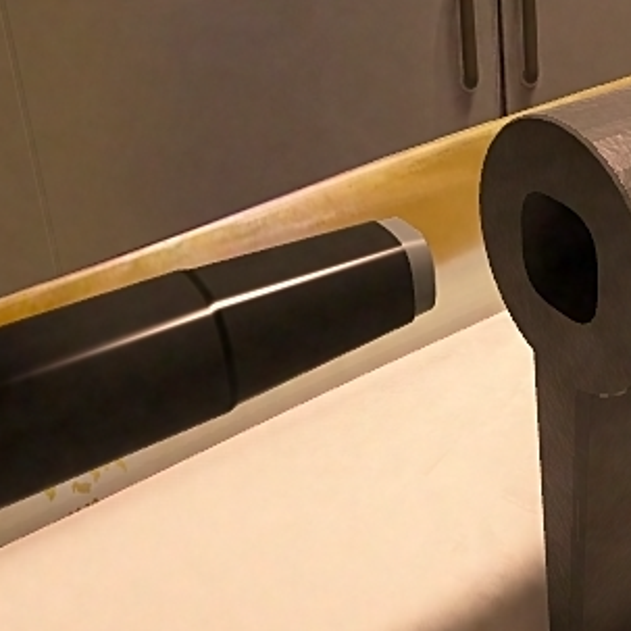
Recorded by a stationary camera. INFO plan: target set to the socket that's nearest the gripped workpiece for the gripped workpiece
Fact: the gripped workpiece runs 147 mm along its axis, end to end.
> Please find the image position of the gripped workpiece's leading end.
x=416, y=261
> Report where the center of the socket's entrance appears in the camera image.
x=558, y=257
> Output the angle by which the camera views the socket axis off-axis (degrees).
59 degrees
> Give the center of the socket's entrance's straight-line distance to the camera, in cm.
13.5 cm
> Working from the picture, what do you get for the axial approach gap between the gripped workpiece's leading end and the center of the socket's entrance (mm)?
18.2 mm
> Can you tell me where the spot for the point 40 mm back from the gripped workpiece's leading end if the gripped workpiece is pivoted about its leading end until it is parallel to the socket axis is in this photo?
x=59, y=390
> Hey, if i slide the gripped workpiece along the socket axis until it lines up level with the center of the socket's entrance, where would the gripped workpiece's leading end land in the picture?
x=536, y=218
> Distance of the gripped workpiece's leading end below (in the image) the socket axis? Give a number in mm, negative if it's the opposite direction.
-5.8
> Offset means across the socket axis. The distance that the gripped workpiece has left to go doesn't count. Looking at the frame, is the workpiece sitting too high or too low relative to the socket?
Too high
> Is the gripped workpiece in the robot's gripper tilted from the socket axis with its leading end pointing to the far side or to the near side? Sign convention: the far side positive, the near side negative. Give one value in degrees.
-1
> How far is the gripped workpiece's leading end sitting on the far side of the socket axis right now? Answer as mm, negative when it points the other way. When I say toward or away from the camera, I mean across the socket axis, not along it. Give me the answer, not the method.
1.8
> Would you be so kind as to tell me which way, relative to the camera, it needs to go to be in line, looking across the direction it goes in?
Toward the camera
